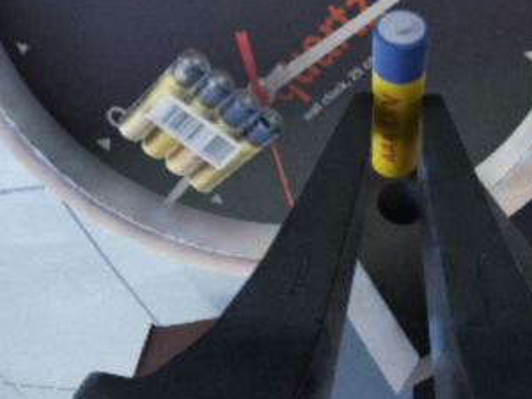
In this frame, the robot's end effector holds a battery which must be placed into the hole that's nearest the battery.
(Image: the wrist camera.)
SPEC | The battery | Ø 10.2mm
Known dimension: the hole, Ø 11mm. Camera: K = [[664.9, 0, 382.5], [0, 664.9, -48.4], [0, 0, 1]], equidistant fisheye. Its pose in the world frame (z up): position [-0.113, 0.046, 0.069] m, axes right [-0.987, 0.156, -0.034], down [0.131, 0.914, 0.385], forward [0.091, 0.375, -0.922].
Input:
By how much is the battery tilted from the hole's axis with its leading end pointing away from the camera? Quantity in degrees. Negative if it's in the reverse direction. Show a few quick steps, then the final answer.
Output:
Leading end at [394, 160]
30 mm back along its center line: [398, 75]
If it were straight, that would be at [409, 83]
The difference has a component of 7.1 px away from the camera
At about 4.06 px/mm, that's 7.1 / 4.06 = 1.7 mm
Its rear end leans asin(1.7 / 30) = 3° that way, so its leading end points toward the camera
So: -3
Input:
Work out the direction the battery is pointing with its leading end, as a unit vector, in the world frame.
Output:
[0.18, 0.95, -0.26]
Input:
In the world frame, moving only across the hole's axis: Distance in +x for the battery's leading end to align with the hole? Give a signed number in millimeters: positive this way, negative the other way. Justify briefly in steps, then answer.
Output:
Move right ≈ 3.8 mm, along [-0.95, 0.30, 0.13]
Move away from the camera ≈ -9.0 mm, along [-0.21, -0.28, -0.94]
x: 3.8 × -0.95 + -9.0 × -0.21 = -1.7 mm
So: -1.7
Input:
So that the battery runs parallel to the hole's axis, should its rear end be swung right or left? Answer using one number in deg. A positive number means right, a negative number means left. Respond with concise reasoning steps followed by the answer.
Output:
Leading end at [394, 160]
30 mm back along its center line: [398, 75]
If it were straight, that would be at [409, 83]
The difference has a component of 12.0 px left
At about 5.13 px/mm, that's 12.0 / 5.13 = 2.3 mm
Its rear end leans asin(2.3 / 30) = 4° that way, so its leading end points right
So: 4
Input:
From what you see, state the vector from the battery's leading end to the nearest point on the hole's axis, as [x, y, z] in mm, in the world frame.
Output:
[-1.6, 3.7, 8.9]
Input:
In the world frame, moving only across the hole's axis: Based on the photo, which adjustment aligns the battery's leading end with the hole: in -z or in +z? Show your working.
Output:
Move right ≈ 3.8 mm, along [-0.95, 0.30, 0.13]
Move away from the camera ≈ -9.0 mm, along [-0.21, -0.28, -0.94]
z: 3.8 × 0.13 + -9.0 × -0.94 = 9.0 mm
So: +z
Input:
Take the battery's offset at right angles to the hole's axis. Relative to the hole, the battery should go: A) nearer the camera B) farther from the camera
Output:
A
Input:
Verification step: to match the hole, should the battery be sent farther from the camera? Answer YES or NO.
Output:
NO
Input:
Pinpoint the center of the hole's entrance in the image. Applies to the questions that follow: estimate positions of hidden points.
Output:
[401, 203]
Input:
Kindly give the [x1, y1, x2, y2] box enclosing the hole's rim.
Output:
[377, 182, 426, 224]
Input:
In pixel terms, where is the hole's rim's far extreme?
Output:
[406, 182]
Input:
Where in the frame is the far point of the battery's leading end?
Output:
[398, 143]
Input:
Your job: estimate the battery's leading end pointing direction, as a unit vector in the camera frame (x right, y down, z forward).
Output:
[-0.02, 0.79, 0.61]
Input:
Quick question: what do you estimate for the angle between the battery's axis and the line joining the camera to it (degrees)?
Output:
34 degrees
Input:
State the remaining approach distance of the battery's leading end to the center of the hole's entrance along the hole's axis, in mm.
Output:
2.7 mm
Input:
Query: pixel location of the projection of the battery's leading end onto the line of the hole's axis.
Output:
[403, 197]
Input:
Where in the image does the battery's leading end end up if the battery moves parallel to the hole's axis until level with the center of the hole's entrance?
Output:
[393, 166]
